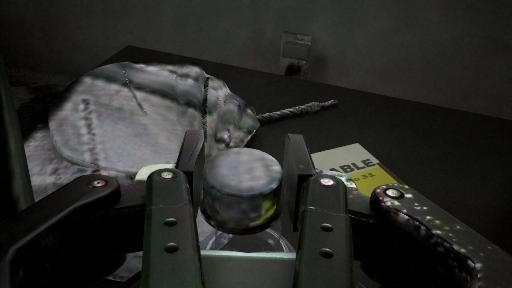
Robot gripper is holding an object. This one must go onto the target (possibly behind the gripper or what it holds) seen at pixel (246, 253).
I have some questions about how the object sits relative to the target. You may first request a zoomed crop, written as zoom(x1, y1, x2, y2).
zoom(160, 78, 370, 288)
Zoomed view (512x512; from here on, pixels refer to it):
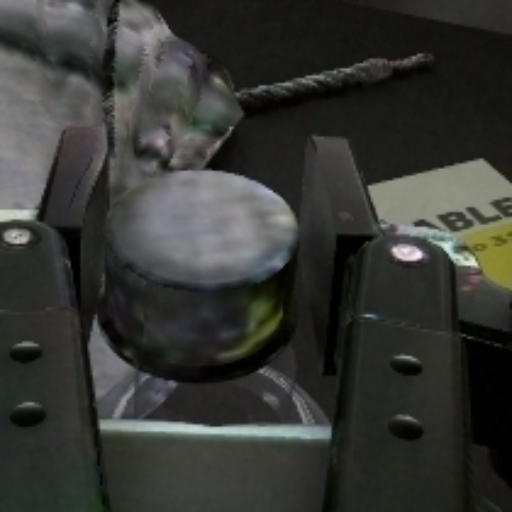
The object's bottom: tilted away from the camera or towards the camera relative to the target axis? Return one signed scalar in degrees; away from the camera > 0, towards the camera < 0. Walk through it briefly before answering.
Bottom at [197, 311]
10 mm back along its center line: [199, 264]
If it were straight, that would be at [199, 263]
The difference has a component of 0.4 px towards the camera
At about 4.14 px/mm, that's 0.4 / 4.14 = 0.1 mm
Its tail end leans asin(0.1 / 10) = 1° that way, so its bottom points away from the camera
Answer: 1
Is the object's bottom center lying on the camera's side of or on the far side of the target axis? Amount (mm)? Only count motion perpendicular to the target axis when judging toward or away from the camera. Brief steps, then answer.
Bottom at [197, 311], target at [211, 427]
Gap along the axis ≈ 19.9 mm
Pushed straight on, it lands at [192, 398]
Its miss has a component of 27.4 px away from the camera
Scale that way ≈ 4.51 px/mm
Offset = 27.4 / 4.51 = 6.1 mm
Answer: Far side, 6.1 mm
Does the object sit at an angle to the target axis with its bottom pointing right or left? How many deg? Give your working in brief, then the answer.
Bottom at [197, 311]
10 mm back along its center line: [199, 264]
If it were straight, that would be at [199, 263]
The difference has a component of 0.3 px left
At about 6.46 px/mm, that's 0.3 / 6.46 = 0.0 mm
Its tail end leans asin(0.0 / 10) = 0° that way
Answer: 0 degrees
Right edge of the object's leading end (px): [297, 317]
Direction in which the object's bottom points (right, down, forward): [-0.06, 0.82, 0.56]
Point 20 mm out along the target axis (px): [217, 339]
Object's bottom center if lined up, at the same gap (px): [217, 339]
